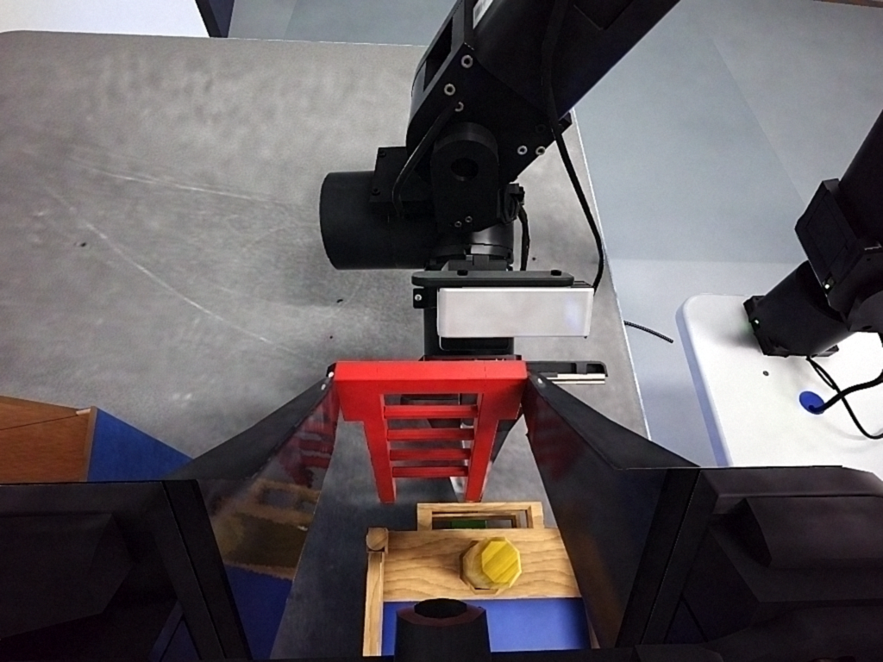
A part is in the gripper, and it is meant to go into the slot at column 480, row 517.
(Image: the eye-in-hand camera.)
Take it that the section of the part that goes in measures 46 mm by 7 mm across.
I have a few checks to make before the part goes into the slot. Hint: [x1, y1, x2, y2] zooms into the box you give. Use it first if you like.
[270, 270, 570, 570]
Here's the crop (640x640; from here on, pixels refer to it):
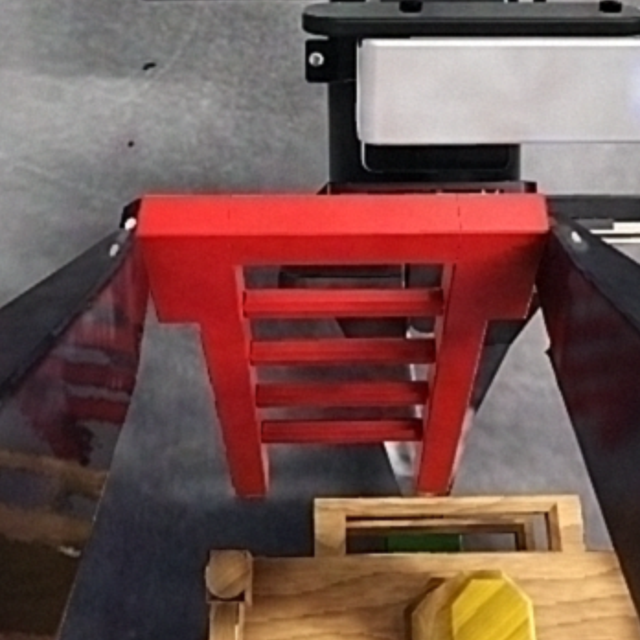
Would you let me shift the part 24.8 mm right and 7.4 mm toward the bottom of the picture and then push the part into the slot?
Not yet. Tilt the part's back end 12 deg toward the bottom of the picture, pivoting on its leading end. Then make that move, and push it straight in.
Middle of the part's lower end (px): (341, 486)
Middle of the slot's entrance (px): (449, 529)
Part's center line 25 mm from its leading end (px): (341, 439)
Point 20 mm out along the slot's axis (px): (459, 517)
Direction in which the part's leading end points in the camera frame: [-0.02, 0.67, 0.74]
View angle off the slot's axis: 9 deg
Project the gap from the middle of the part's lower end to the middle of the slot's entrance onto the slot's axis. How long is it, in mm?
Unclear when looking along the axis: probably 1 to 25 mm. A look from the side would settle it.
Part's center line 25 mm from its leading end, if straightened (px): (342, 465)
